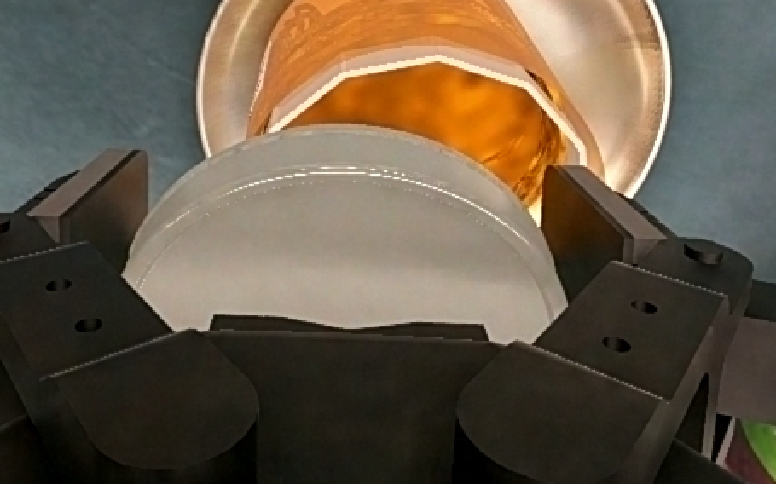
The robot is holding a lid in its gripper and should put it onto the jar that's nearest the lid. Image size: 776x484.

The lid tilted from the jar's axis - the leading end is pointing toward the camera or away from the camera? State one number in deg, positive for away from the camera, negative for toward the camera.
-1
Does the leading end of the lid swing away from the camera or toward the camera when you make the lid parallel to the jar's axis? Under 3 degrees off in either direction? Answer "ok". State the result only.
ok
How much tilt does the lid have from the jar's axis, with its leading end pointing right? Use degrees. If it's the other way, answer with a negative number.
0
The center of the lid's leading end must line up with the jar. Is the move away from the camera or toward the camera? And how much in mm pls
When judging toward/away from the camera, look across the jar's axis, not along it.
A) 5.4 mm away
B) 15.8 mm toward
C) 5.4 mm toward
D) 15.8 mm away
C
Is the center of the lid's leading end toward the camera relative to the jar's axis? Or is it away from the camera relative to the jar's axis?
Away
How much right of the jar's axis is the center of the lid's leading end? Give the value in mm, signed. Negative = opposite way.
-18.0
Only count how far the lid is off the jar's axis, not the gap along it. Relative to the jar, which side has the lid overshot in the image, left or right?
Left
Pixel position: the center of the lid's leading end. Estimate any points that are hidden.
[339, 311]
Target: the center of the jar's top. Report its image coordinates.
[419, 214]
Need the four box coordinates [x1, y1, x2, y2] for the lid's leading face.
[124, 123, 554, 460]
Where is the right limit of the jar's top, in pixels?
[594, 204]
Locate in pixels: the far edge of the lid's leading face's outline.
[354, 460]
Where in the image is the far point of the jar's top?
[424, 346]
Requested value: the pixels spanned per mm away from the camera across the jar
3.7
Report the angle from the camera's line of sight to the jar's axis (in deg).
37 degrees
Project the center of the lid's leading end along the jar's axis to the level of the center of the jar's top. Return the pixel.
[340, 238]
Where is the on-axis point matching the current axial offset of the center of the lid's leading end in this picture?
[430, 284]
